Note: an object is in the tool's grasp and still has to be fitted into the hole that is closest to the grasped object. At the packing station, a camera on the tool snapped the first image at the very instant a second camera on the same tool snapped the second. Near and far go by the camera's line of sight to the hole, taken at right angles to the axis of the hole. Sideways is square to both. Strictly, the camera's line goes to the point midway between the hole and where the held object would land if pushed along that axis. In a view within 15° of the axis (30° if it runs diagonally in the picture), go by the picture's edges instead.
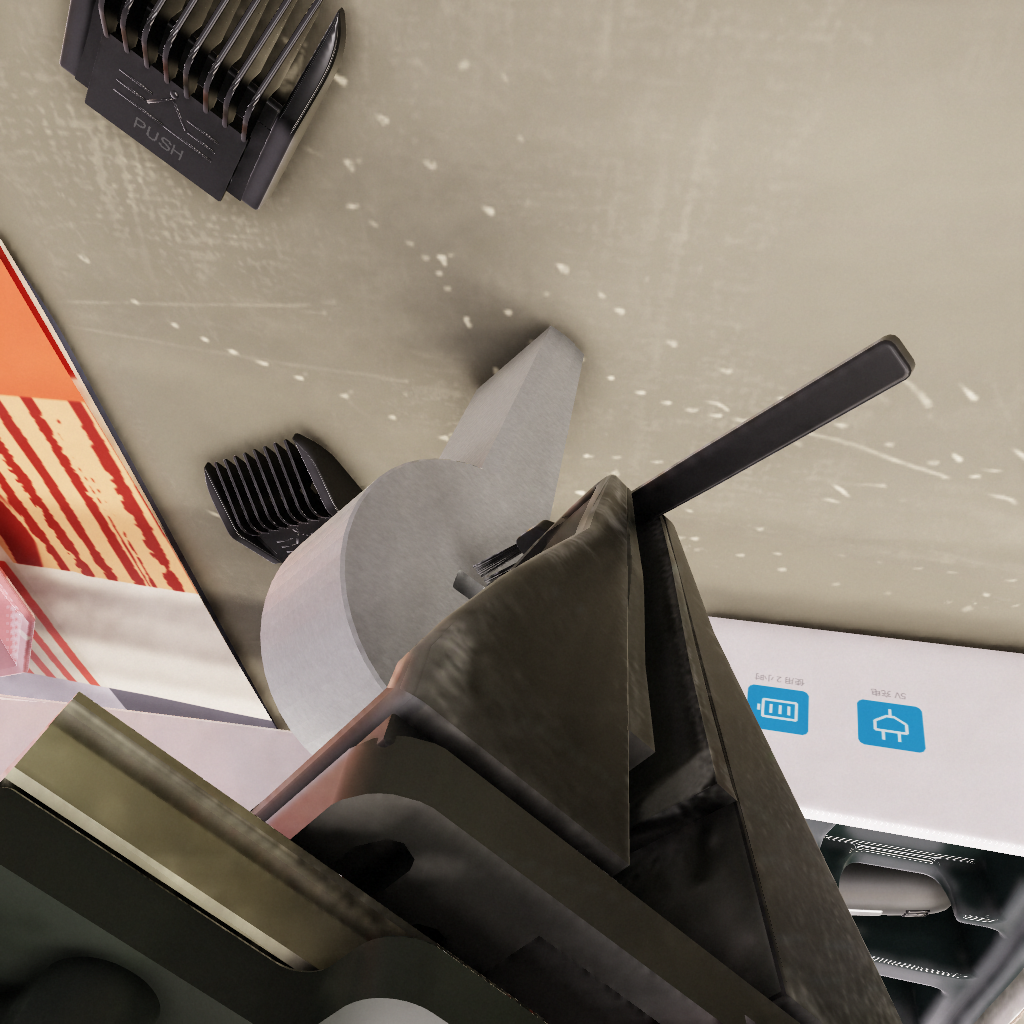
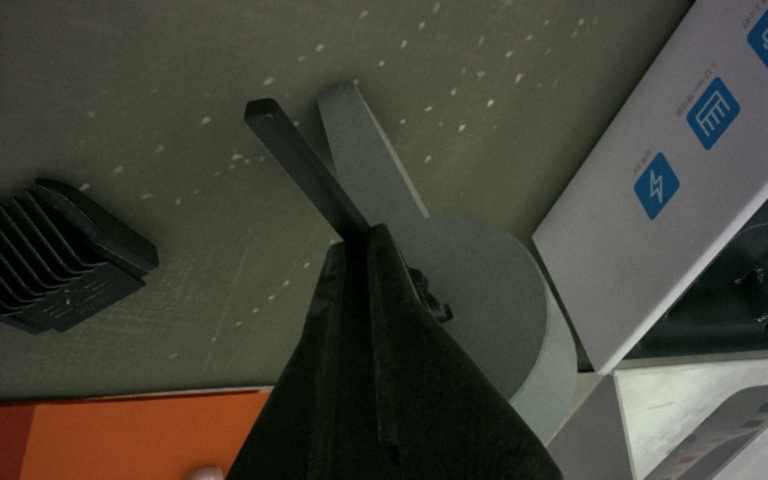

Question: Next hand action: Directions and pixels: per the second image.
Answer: Roll the object 24° anticlockwise, as seen from its back end. Then push it straight in.
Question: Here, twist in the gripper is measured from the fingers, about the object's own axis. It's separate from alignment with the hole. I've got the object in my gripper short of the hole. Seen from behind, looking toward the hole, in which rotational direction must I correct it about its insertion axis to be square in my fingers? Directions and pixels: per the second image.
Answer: Counter-clockwise
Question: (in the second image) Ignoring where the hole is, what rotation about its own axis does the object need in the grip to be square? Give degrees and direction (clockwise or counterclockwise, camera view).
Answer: 17° counterclockwise
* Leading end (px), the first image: [493, 592]
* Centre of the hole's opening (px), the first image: [482, 597]
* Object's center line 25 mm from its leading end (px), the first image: [586, 537]
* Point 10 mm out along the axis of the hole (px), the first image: [516, 577]
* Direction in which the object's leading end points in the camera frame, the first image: [-0.61, 0.41, 0.67]
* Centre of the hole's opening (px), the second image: [425, 322]
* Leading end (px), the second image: [422, 316]
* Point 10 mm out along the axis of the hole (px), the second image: [411, 303]
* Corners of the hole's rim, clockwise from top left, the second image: [398, 326], [447, 302], [454, 317], [403, 342]
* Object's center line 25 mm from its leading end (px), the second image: [383, 266]
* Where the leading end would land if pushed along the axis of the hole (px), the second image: [426, 321]
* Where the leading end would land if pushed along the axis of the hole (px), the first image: [483, 597]
